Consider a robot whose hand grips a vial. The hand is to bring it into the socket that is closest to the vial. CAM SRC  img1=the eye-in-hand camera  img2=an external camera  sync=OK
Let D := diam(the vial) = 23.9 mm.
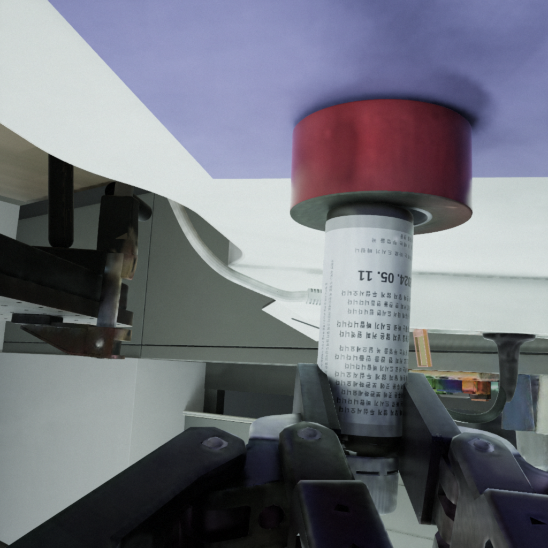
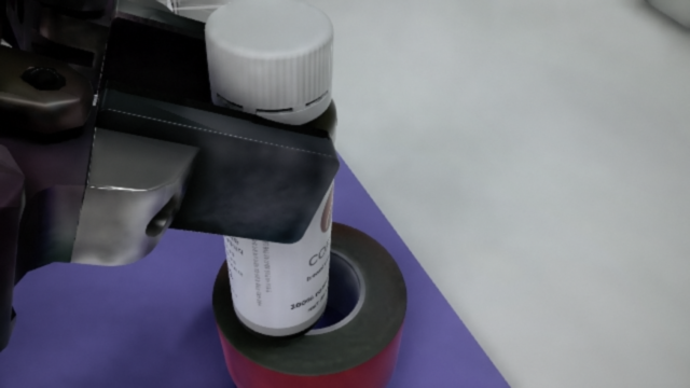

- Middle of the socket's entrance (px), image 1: (379, 218)
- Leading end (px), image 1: (369, 211)
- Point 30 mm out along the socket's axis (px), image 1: (376, 321)
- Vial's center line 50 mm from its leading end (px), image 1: (360, 395)
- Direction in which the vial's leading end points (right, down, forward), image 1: [0.07, -0.99, 0.13]
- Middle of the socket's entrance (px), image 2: (309, 286)
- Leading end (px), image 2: (280, 303)
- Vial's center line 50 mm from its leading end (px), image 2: (274, 155)
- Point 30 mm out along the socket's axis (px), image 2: (309, 206)
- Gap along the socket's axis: 1 mm
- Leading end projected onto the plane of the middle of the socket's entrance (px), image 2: (280, 304)
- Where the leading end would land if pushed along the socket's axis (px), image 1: (369, 209)
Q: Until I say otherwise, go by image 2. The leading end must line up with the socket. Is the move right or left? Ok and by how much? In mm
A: Right, 8 mm
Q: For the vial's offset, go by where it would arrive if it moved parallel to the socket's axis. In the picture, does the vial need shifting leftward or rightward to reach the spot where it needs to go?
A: It needs shifting rightward.
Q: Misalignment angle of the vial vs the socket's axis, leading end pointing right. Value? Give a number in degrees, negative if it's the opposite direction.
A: -1
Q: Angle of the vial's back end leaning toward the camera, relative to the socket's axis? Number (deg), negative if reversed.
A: 1
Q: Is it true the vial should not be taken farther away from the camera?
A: No
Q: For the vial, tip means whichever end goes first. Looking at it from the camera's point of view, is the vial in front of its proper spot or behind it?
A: front
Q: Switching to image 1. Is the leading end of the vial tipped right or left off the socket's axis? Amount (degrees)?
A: Right, 1°
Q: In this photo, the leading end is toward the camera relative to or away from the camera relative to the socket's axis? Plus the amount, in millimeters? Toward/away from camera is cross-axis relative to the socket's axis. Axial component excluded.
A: Toward, 9 mm
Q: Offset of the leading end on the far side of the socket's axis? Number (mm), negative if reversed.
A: -9
